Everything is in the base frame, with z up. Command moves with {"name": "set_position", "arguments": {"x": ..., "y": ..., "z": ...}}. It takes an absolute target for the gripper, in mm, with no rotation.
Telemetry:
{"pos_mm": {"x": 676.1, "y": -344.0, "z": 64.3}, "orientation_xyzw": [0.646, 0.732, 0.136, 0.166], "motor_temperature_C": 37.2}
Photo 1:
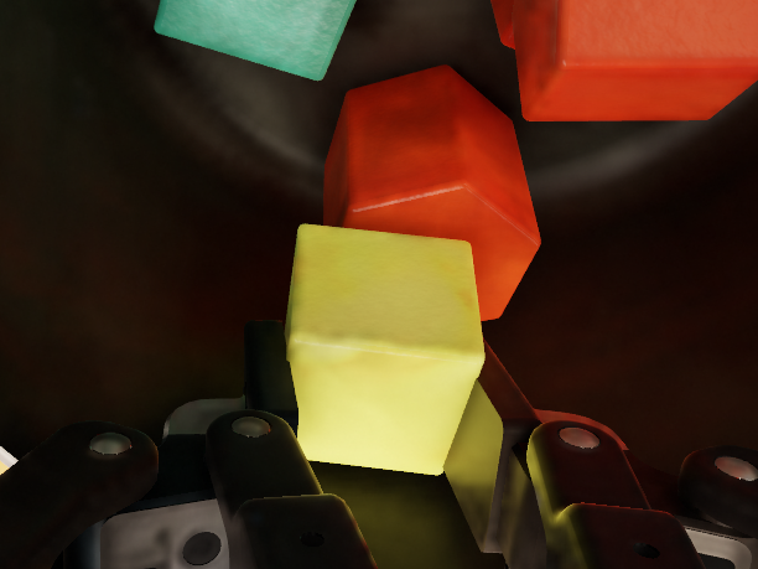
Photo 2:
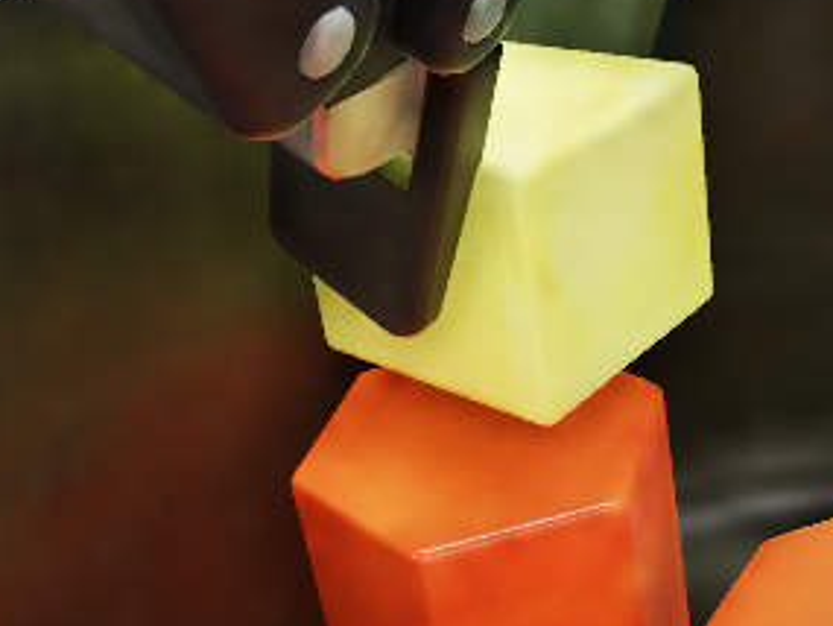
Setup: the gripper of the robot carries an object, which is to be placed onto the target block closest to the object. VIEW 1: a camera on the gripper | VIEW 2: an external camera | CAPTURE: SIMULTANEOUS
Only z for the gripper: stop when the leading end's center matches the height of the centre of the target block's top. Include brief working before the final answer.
Now at {"x": 676.1, "y": -344.0, "z": 64.3}
Move by {"x": 0.0, "y": 0.0, "z": -6.8}
x: 676.1 + 0.0 = 676.1
y: -344.0 + 0.0 = -344.0
z: 64.3 - 6.8 = 57.5
Answer: {"name": "set_position", "arguments": {"x": 676.1, "y": -344.0, "z": 57.5}}
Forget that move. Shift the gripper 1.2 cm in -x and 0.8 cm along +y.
{"name": "set_position", "arguments": {"x": 664.1, "y": -336.0, "z": 64.3}}
